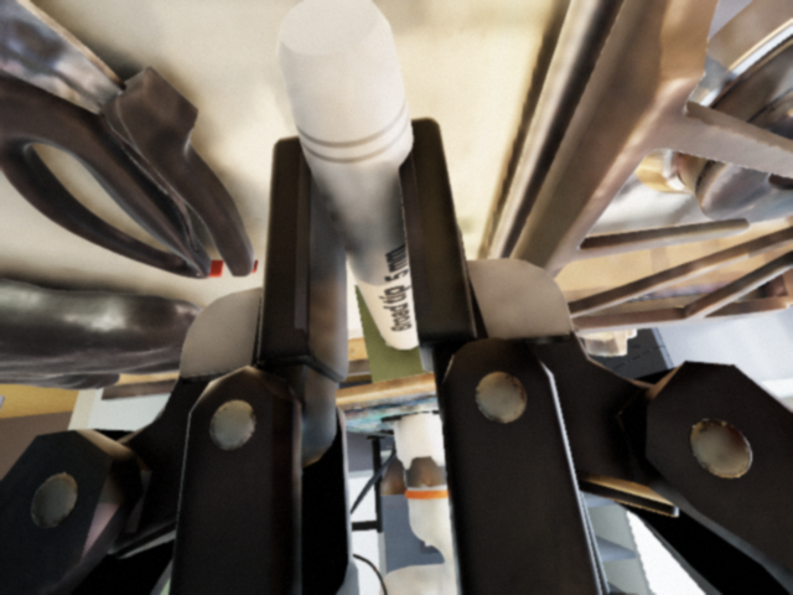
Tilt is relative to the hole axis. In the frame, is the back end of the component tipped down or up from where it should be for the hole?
up
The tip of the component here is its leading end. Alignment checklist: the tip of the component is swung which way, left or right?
right
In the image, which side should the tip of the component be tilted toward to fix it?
Left
